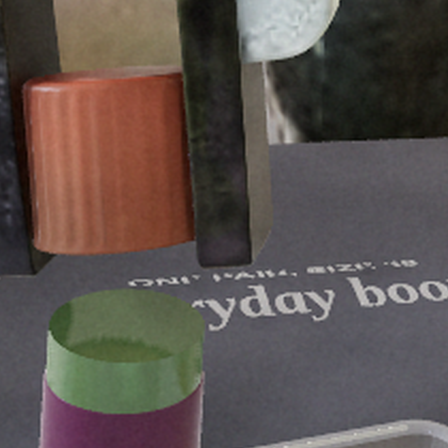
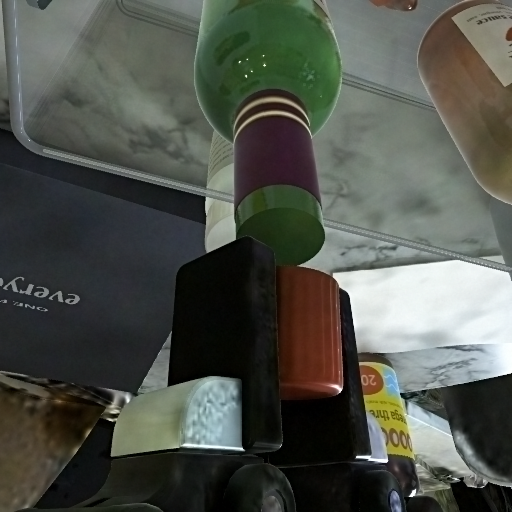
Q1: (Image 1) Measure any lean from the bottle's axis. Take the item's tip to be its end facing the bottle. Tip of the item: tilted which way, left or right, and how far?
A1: 7° to the right
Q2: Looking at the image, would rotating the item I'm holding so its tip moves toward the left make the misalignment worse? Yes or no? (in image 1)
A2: No
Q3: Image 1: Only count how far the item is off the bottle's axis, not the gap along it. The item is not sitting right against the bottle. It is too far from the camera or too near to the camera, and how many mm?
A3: Too far from the camera, by 1 mm.
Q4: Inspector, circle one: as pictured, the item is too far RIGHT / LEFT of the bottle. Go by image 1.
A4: Left
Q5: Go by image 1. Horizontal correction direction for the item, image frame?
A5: right
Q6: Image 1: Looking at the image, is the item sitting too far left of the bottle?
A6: Yes
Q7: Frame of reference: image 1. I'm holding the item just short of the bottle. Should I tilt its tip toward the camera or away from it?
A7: Away from the camera.
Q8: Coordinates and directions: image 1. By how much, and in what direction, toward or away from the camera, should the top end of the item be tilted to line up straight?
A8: 15° toward the camera
